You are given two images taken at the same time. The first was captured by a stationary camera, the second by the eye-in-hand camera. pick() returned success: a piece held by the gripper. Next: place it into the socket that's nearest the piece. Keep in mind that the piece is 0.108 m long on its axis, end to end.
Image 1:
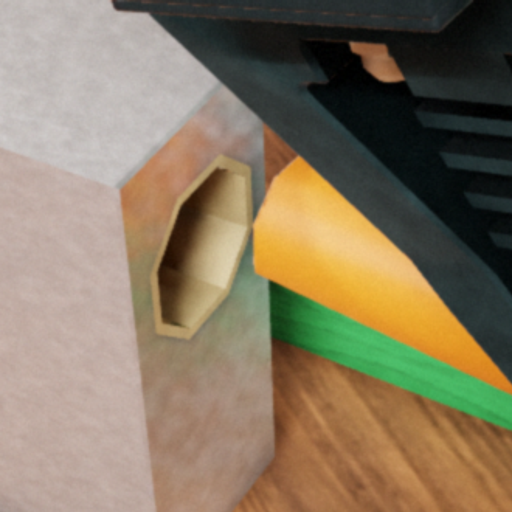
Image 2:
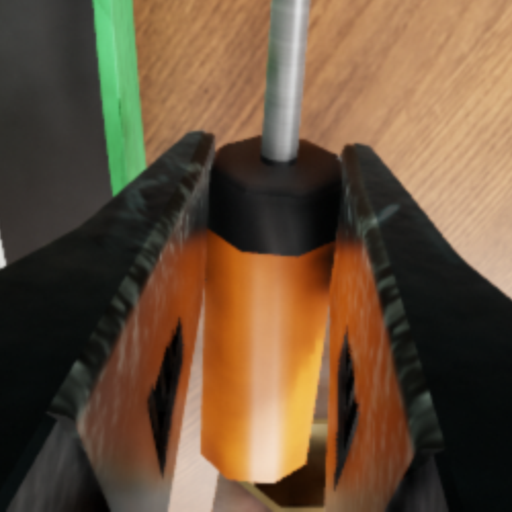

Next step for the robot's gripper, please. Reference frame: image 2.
Swing the piece's back end 6 deg to the left, pivoting on its leading end. Shift the piece 9 mm to the right and 2 mm further from the camera. Then slide it straight in.
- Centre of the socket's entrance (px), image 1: (204, 249)
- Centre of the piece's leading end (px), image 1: (289, 211)
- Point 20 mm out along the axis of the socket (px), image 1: (339, 298)
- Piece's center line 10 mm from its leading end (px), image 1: (353, 239)
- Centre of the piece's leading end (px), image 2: (254, 448)
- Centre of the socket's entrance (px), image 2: (308, 463)
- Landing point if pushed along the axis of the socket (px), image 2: (256, 472)
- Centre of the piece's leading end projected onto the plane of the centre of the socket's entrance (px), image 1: (239, 194)
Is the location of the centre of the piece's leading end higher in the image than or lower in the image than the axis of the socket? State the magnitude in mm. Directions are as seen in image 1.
8 mm higher
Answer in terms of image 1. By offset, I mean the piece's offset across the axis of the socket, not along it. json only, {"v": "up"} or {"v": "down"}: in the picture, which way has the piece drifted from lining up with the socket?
{"v": "up"}
